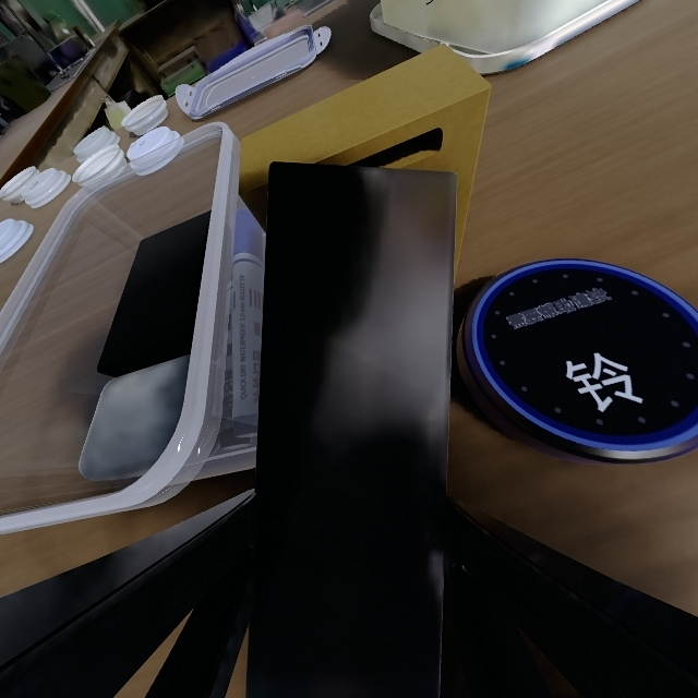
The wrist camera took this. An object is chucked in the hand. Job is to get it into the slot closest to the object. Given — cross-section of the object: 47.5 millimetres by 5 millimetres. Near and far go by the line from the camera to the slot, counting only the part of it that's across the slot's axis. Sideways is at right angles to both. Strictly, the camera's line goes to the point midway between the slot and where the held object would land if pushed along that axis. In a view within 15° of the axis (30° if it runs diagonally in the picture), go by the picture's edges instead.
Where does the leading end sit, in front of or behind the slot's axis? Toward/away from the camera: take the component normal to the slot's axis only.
In front

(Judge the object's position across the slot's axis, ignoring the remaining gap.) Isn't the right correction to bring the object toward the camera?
No

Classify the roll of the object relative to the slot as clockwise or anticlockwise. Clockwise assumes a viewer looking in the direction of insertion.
Clockwise

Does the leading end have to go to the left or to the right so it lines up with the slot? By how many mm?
1.8 mm left

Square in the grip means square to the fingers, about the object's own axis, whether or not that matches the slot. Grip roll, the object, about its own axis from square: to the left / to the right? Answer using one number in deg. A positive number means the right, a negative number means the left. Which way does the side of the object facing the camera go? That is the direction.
1

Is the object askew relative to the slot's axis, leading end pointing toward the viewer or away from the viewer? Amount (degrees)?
21 deg toward

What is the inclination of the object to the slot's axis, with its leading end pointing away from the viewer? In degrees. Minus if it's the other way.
-21

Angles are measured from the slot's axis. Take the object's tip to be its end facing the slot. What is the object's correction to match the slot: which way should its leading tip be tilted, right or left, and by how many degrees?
Left, 21 degrees

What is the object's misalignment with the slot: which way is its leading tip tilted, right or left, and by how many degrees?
Right, 21 degrees

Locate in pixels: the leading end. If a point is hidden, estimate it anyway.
[363, 170]

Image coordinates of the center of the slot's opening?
[357, 173]

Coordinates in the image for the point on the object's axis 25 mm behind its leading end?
[359, 267]

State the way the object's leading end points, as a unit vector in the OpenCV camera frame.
[0.04, -1.00, 0.01]

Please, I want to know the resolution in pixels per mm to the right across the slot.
3.6

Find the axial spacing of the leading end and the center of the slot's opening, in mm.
8.4

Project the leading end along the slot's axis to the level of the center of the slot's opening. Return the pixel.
[357, 153]

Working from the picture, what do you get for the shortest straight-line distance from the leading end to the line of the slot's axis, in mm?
4.9
